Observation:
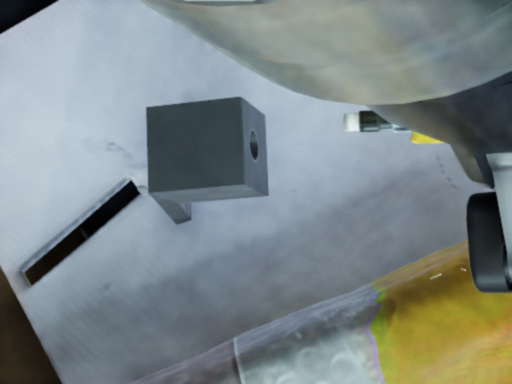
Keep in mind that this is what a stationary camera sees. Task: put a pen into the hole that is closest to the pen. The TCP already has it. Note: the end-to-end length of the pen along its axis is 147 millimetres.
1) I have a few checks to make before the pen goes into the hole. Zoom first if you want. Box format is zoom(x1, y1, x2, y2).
zoom(190, 20, 400, 230)
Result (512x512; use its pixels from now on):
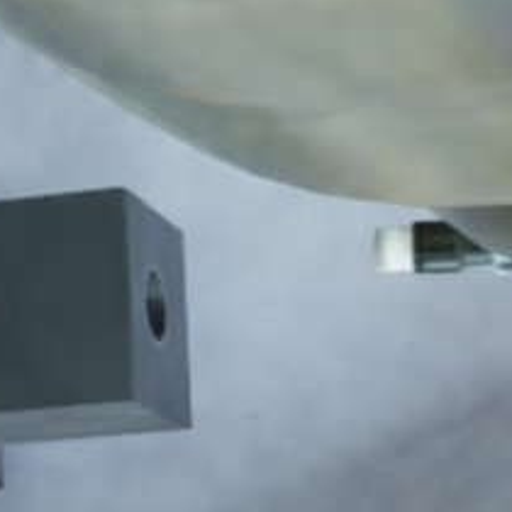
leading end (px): (375,248)
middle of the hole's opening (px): (155,305)
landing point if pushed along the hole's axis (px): (155,271)
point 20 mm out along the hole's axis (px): (294,291)
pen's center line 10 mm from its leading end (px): (448,246)
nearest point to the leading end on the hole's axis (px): (376,283)
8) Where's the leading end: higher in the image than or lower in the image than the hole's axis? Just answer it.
higher
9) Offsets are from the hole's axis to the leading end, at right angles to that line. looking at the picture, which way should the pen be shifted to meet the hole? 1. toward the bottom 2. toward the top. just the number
1
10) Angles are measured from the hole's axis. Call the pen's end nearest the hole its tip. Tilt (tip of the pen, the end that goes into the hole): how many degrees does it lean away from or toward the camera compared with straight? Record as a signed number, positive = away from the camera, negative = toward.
-5°
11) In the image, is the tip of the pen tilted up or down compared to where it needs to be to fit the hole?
up
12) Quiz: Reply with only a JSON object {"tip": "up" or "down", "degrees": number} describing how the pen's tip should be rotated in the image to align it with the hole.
{"tip": "down", "degrees": 4}
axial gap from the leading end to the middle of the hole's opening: 31.5 mm
